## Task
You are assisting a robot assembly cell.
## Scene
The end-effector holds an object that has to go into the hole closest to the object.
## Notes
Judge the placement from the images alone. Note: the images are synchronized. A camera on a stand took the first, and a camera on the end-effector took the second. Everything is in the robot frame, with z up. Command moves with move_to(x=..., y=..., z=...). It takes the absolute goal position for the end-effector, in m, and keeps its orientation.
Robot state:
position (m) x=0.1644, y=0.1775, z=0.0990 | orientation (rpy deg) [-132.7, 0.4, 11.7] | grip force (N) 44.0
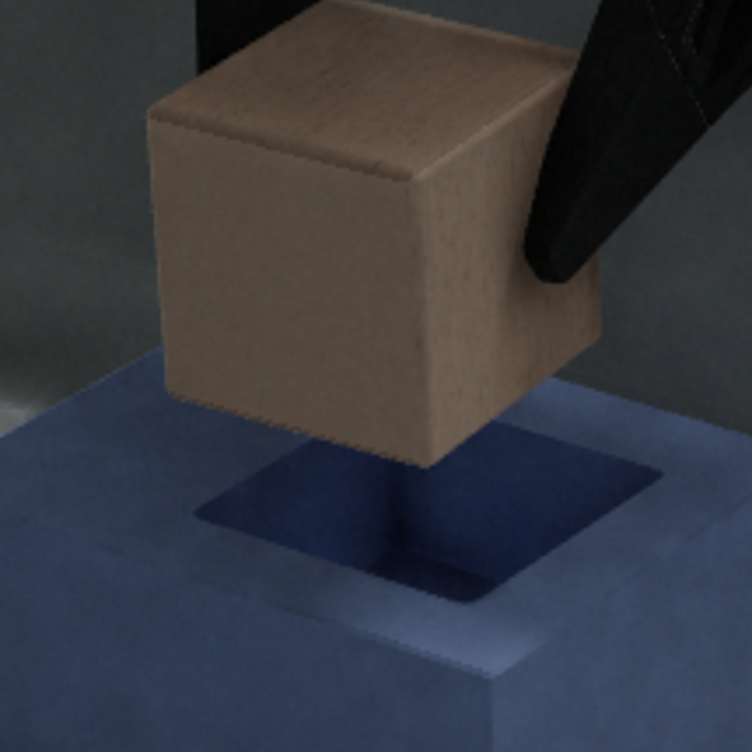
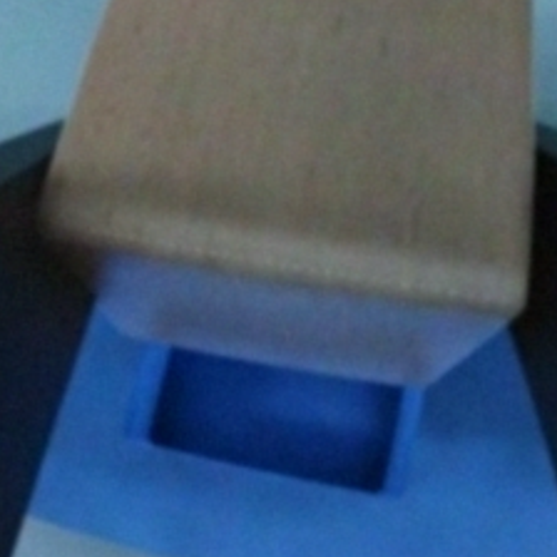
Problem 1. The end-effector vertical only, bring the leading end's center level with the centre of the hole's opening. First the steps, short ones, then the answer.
Now at x=0.1644, y=0.1775, z=0.0990
Move by x=0.0000, y=0.0000, z=-0.0257
x: 0.1644 + 0.0000 = 0.1644
y: 0.1775 + 0.0000 = 0.1775
z: 0.0990 - 0.0257 = 0.0733
Answer: move_to(x=0.1644, y=0.1775, z=0.0733)
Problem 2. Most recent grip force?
44.0 N
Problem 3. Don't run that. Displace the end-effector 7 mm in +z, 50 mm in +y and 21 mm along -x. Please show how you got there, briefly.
Now at x=0.1644, y=0.1775, z=0.0990
Move by x=-0.0210, y=0.0500, z=0.0070
x: 0.1644 - 0.0210 = 0.1434
y: 0.1775 + 0.0500 = 0.2275
z: 0.0990 + 0.0070 = 0.1060
Answer: move_to(x=0.1434, y=0.2275, z=0.1060)
